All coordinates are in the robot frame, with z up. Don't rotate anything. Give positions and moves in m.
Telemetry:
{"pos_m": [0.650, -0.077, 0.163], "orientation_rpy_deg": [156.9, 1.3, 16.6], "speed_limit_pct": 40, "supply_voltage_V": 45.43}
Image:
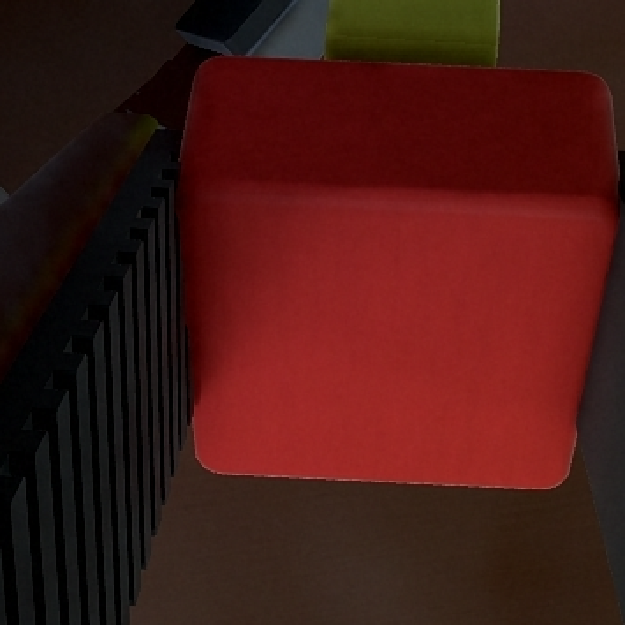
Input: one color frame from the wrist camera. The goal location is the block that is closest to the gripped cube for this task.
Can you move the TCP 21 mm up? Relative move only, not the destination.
[0.000, 0.000, 0.021]
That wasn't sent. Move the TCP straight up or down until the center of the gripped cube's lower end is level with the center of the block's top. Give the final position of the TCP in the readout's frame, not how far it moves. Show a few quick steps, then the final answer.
Now at [0.650, -0.077, 0.163]
Move by [0.000, 0.000, -0.007]
x: 0.650 + 0.000 = 0.650
y: -0.077 + 0.000 = -0.077
z: 0.163 - 0.007 = 0.156
Answer: [0.650, -0.077, 0.156]
